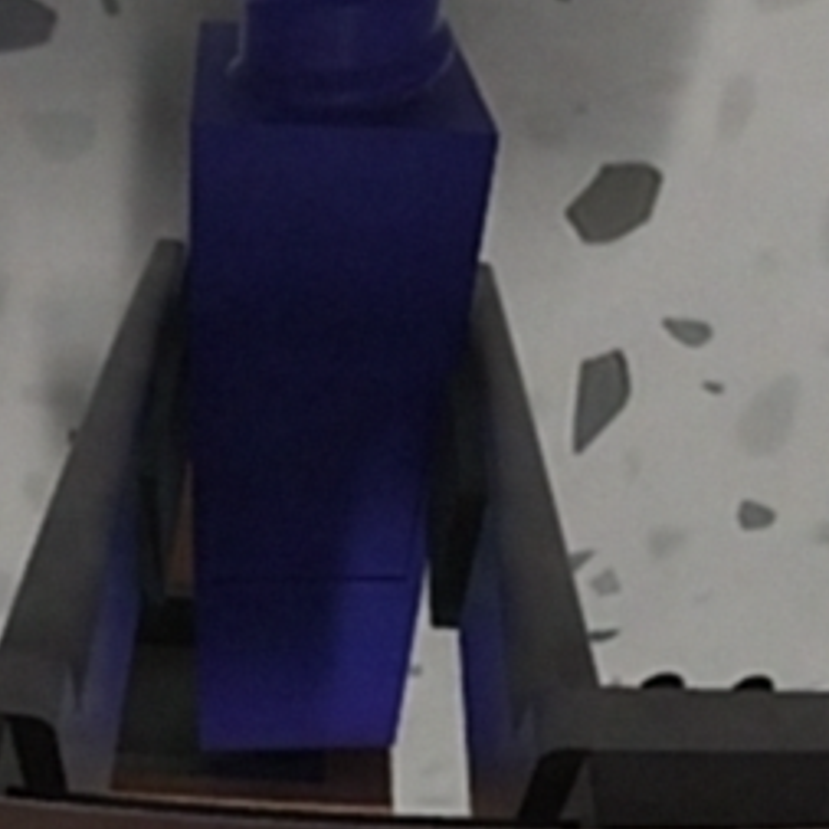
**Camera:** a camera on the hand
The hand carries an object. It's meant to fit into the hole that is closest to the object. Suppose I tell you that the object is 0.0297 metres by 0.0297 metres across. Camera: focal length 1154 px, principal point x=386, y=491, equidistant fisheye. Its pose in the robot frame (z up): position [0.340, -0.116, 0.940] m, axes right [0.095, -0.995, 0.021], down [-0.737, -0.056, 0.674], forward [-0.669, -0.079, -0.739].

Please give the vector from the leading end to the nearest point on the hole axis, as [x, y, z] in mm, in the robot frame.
[0.0, 14.4, -0.2]
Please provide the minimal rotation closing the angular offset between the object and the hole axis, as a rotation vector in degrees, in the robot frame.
[0, 0, 0]
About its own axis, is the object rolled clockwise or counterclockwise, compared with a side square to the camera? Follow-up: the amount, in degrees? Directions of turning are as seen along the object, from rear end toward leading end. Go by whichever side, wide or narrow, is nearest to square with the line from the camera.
counterclockwise, 6°
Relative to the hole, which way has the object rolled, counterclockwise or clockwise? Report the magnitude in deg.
counterclockwise, 5°
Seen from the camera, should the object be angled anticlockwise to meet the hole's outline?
No
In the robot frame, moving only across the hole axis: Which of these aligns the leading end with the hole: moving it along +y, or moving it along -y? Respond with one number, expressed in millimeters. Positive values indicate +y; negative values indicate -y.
+14.4
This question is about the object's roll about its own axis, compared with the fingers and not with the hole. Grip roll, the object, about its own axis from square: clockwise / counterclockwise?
counterclockwise
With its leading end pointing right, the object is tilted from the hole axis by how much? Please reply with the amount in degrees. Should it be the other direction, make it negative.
0
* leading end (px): x=292, y=672
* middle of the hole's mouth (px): x=203, y=674
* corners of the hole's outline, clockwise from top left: x=117, y=593, x=307, y=604, x=302, y=763, x=88, y=750
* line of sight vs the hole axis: 38°
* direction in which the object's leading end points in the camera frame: [-0.10, 0.74, 0.67]
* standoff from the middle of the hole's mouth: 1.9 mm
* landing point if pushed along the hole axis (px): x=292, y=680
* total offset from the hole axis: 14.4 mm
